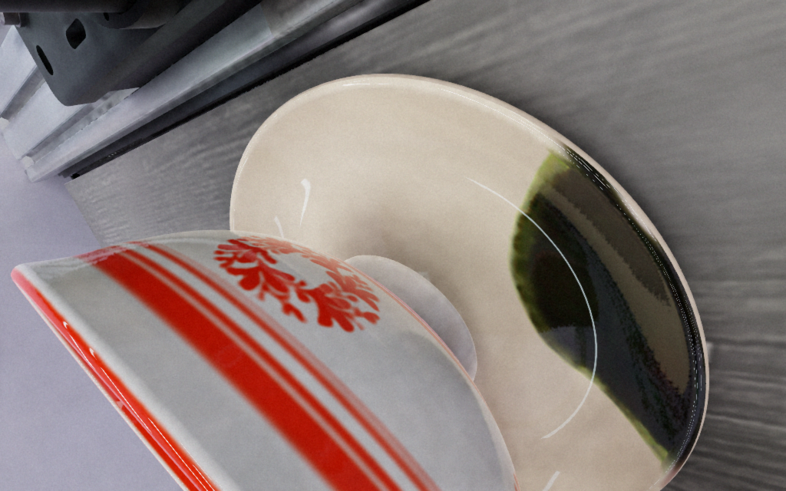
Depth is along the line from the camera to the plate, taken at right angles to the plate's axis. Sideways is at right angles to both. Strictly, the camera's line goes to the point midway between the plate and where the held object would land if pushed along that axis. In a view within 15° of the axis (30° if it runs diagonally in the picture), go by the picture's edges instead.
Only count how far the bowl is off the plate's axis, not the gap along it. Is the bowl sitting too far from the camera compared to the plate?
No
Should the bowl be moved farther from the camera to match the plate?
Yes
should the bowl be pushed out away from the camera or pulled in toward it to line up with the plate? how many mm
pushed out away from the camera, 11.1 mm
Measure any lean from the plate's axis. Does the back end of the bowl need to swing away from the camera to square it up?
No
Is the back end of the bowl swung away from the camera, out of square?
Yes
